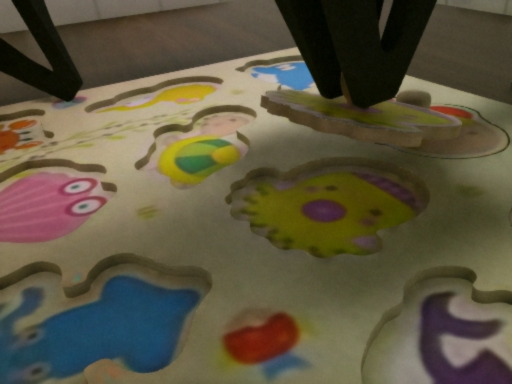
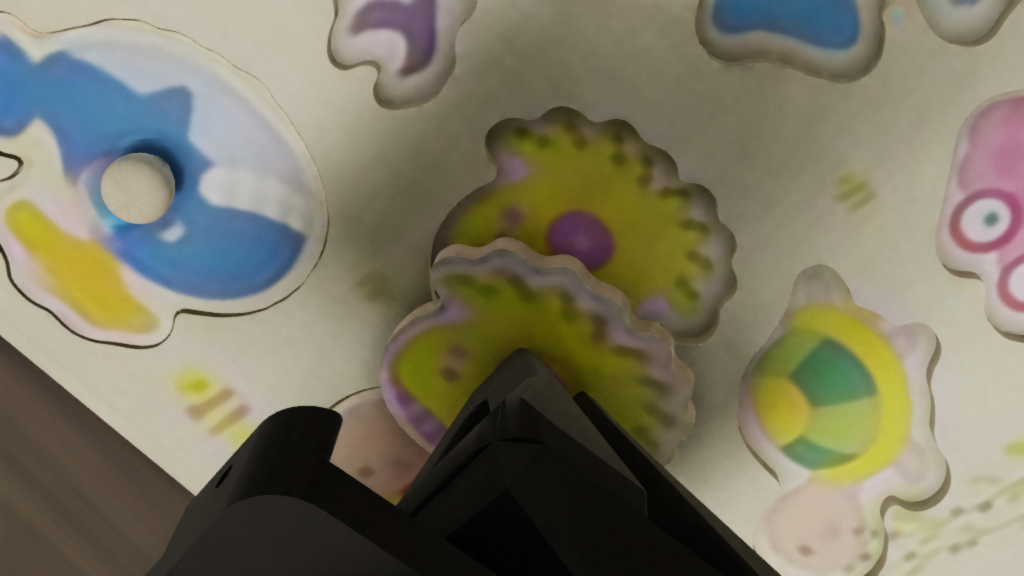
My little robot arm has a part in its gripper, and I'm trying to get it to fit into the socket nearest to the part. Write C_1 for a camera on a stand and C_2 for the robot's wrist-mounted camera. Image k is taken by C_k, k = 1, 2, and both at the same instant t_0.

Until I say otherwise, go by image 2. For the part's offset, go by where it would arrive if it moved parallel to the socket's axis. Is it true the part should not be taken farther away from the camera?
Yes
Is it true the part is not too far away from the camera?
No
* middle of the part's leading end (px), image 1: [357, 119]
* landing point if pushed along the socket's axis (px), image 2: [538, 322]
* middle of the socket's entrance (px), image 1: [323, 198]
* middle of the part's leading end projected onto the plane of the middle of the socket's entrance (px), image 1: [356, 176]
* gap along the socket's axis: 19.2 mm
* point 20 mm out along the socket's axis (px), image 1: [321, 135]
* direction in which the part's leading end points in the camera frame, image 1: [-0.12, 0.94, 0.33]
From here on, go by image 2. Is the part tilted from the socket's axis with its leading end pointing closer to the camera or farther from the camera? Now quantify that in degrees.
closer, 12°
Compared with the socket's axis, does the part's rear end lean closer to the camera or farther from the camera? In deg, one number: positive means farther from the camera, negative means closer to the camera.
12
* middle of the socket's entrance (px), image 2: [580, 255]
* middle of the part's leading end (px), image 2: [534, 371]
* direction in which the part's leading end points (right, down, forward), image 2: [0.21, -0.61, 0.77]
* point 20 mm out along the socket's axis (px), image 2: [580, 302]
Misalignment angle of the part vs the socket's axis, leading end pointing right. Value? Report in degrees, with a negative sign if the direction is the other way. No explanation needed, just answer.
9
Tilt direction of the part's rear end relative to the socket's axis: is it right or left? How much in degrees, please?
left, 9°
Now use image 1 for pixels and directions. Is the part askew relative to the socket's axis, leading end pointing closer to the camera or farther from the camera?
closer
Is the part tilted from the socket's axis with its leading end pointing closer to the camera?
yes
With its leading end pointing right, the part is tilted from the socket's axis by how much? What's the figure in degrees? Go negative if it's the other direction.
-10
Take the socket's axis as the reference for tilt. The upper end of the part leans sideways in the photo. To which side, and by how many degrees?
Right, 10°
